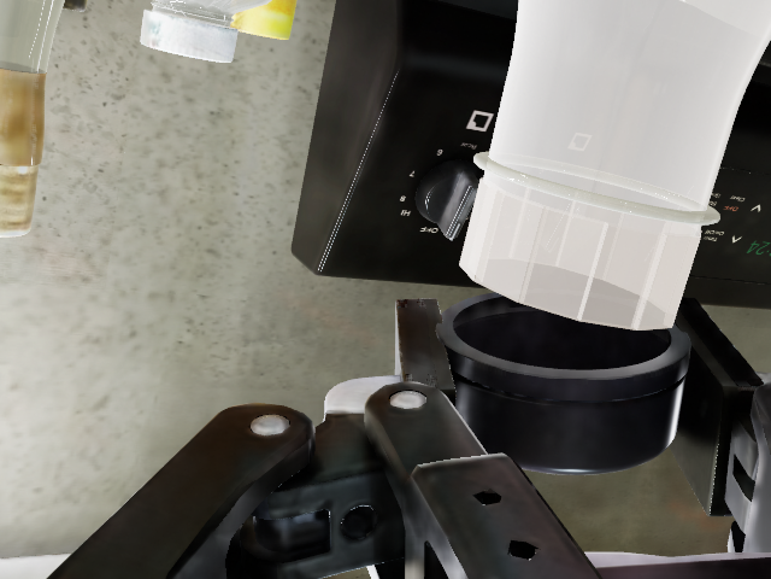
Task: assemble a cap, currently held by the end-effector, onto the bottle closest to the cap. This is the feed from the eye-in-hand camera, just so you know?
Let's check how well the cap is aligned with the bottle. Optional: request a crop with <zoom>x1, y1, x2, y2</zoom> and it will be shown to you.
<zoom>391, 120, 771, 500</zoom>
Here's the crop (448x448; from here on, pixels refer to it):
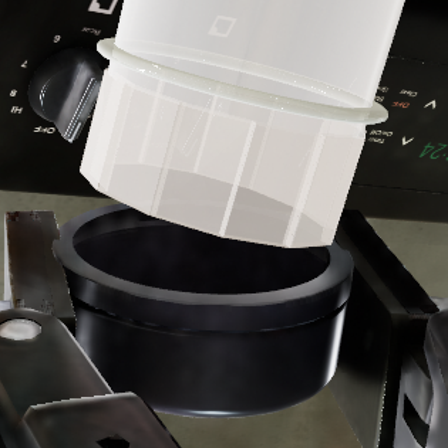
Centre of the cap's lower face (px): (199, 244)
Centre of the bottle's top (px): (206, 200)
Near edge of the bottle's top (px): (197, 230)
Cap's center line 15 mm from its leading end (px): (193, 340)
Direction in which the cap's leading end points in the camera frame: [0.00, -0.95, -0.32]
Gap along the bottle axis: 6.4 mm
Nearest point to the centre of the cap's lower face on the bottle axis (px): (194, 243)
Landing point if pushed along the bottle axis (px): (211, 201)
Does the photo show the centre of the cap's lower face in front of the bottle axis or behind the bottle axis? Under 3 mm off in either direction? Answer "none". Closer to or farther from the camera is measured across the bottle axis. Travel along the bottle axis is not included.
none
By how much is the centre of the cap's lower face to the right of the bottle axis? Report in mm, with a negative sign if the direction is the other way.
+0.7
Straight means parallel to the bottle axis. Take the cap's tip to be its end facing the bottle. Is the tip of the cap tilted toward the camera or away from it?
toward
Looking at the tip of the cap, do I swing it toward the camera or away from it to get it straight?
Away
